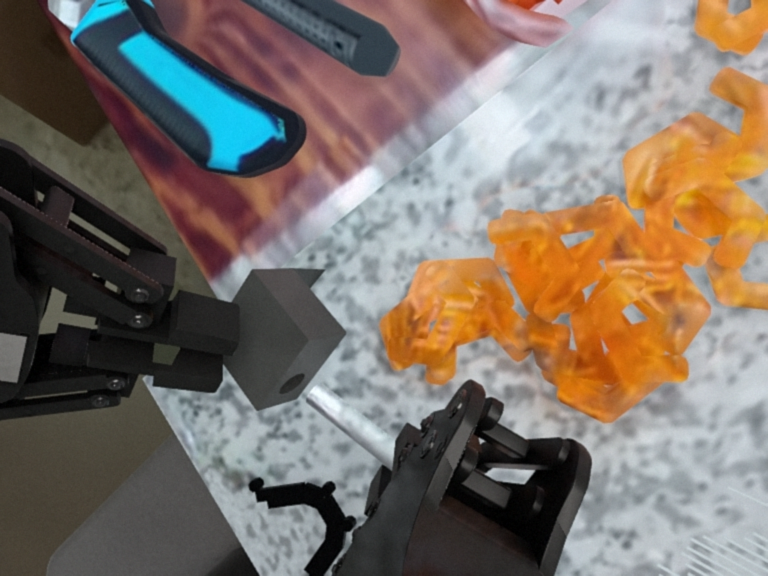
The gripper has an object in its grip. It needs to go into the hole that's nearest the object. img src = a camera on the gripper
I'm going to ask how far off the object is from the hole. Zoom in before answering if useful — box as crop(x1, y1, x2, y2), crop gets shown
crop(210, 300, 390, 480)
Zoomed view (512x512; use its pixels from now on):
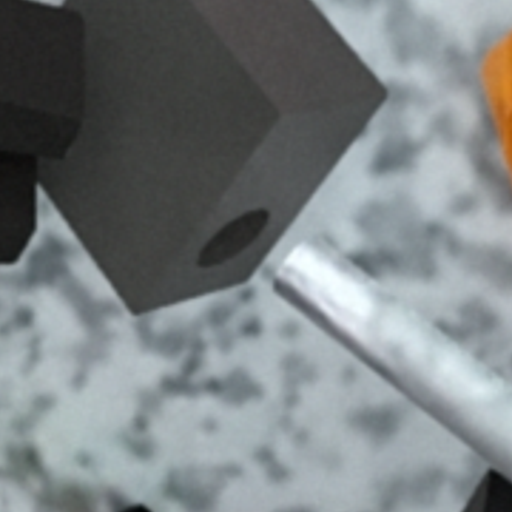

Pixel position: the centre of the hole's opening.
(233, 238)

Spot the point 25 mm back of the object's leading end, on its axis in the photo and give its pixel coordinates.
(467, 399)

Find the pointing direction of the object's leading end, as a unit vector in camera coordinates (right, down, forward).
[-0.78, -0.53, 0.32]

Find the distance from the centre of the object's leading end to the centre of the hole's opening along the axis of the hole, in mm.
9.8 mm

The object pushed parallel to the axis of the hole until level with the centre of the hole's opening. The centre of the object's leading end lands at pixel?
(247, 200)

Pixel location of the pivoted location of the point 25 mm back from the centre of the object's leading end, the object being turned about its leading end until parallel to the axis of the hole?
(430, 438)

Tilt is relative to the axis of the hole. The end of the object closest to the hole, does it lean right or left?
It leans left.

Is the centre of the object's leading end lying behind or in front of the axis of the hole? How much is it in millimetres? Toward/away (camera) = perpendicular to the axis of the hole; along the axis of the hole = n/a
in front, 7.2 mm

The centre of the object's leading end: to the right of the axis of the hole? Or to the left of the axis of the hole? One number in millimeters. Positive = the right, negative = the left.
3.9

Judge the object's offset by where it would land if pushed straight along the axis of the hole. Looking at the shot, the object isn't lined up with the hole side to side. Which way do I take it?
Left

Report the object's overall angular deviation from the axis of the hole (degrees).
13 deg
